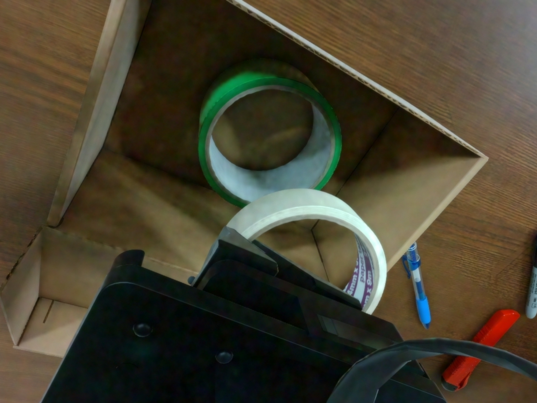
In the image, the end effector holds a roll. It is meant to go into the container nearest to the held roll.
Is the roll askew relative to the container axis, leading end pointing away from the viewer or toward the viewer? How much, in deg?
away, 9°

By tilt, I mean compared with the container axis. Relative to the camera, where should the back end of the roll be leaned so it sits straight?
Away from the camera

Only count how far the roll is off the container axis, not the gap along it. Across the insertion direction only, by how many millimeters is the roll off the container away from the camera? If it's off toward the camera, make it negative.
+44 mm

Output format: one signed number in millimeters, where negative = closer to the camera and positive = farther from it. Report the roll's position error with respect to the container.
44

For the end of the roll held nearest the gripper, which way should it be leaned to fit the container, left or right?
left

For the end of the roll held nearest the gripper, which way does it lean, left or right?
right
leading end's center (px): (292, 263)
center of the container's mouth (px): (273, 191)
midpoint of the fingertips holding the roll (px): (232, 241)
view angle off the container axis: 31°
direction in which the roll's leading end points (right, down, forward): [-0.15, -0.42, 0.90]
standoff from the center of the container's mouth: 8 mm
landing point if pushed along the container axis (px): (289, 254)
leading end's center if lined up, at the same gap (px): (275, 200)
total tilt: 10°
